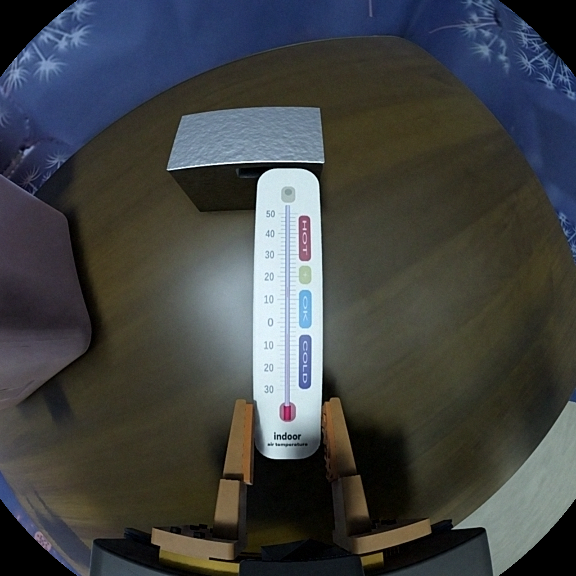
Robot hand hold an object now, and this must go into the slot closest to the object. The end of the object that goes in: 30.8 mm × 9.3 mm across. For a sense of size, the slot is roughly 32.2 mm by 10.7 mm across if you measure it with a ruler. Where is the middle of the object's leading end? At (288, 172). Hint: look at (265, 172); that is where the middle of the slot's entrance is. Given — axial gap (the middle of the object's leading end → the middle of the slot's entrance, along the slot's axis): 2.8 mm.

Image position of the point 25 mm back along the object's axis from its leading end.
(288, 214)
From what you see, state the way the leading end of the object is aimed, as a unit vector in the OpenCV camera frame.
[0.00, -0.99, 0.12]
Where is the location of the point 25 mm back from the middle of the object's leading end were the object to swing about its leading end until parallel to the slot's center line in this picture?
(287, 214)
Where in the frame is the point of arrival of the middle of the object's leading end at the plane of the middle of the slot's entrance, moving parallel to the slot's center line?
(288, 167)
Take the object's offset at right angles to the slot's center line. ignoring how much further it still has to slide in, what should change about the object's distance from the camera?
make it farther
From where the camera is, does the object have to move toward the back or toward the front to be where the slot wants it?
back
